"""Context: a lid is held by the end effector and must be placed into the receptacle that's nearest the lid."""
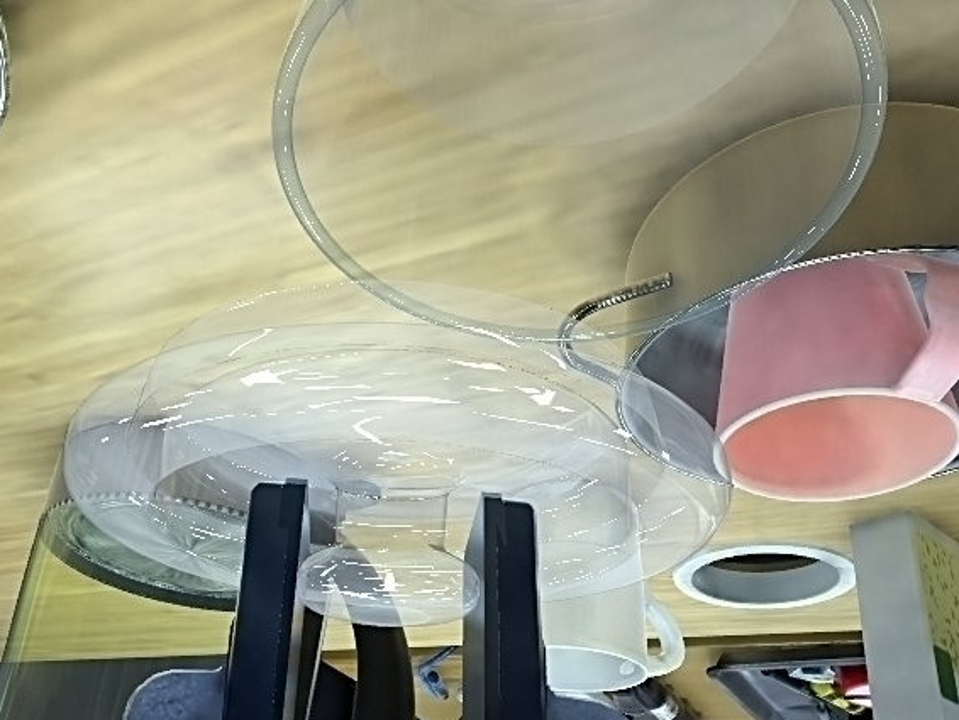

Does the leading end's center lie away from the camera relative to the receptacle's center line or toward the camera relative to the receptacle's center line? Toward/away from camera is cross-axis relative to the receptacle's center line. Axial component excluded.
Away
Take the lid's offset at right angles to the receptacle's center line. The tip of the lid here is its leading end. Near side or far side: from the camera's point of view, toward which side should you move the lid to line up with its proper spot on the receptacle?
Near side
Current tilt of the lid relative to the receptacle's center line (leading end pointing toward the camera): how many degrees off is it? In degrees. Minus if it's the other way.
+5.6
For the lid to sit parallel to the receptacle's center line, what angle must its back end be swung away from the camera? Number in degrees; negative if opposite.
-5.6
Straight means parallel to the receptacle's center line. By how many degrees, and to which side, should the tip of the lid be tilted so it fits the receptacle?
3.2° to the right
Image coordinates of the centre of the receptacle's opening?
(557, 175)
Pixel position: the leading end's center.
(396, 414)
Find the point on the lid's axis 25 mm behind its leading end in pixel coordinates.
(387, 580)
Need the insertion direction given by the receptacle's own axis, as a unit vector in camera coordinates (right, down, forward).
[0.12, -0.89, 0.44]
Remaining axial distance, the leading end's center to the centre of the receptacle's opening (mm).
36.2 mm
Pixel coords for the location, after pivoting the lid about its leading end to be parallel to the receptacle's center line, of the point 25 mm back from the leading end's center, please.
(376, 574)
